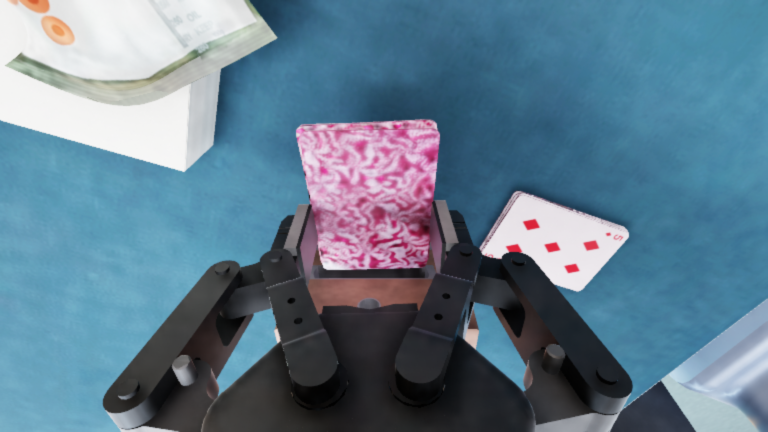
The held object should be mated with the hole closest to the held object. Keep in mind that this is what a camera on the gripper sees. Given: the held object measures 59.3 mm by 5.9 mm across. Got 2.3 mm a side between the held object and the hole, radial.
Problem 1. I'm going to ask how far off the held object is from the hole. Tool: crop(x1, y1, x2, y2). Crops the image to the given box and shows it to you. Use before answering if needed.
crop(210, 30, 500, 320)
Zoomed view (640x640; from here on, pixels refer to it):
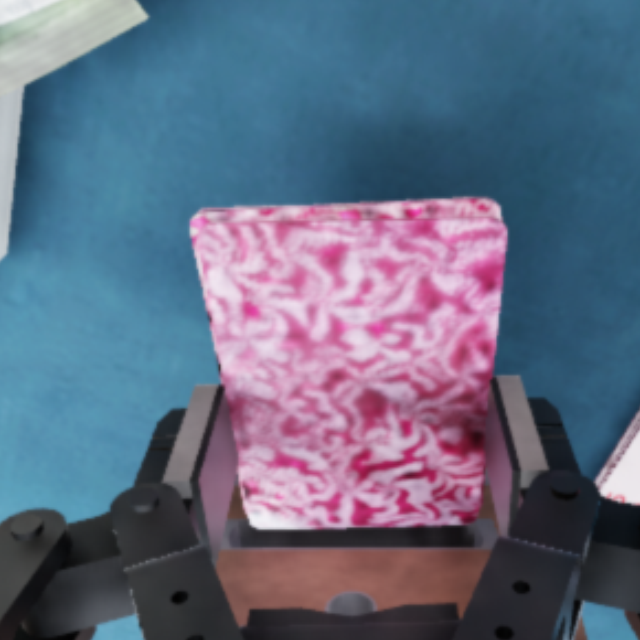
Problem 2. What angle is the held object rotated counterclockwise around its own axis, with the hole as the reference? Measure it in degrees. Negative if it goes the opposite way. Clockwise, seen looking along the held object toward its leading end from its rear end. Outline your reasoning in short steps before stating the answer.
Across its leading end, its midline runs from [256, 522] to [473, 515]
Matched to the hole, that would run from [256, 519] to [473, 517]
So it's rolled about 2° counterclockwise
So: +2
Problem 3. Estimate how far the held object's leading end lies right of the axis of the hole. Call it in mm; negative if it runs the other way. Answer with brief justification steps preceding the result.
Leading end at [364, 518], hole at [355, 534]
Gap along the axis ≈ 1.9 mm
Pushed straight in, it lands at [364, 524]
Its miss has a component of 9.7 px right
Scale that way ≈ 3.94 px/mm
Offset = 9.7 / 3.94 = 2.5 mm
So: +2.5
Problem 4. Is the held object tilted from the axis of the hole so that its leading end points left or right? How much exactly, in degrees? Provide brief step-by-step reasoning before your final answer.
Leading end at [364, 518]
50 mm back along its center line: [356, 368]
If it were straight, that would be at [359, 344]
The difference has a component of 4.6 px left
At about 4.58 px/mm, that's 4.6 / 4.58 = 1.0 mm
Its rear end leans asin(1.0 / 50) = 1° that way, so its leading end points right
So: 1° right
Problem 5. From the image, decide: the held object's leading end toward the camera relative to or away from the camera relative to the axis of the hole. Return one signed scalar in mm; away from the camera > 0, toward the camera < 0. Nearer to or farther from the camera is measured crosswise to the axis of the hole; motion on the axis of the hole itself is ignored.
+3.6
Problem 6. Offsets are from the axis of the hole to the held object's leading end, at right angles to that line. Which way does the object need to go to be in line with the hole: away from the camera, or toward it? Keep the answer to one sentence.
It needs to go toward the camera.
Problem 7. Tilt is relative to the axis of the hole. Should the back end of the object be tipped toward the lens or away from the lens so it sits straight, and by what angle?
Away from the lens, 11°
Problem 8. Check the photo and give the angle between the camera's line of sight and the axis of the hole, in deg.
50
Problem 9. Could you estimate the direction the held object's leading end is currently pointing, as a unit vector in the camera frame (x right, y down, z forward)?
[0.02, 0.73, 0.68]
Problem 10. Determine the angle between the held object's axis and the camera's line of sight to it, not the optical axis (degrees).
40
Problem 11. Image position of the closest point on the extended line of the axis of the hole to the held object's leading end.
[355, 528]
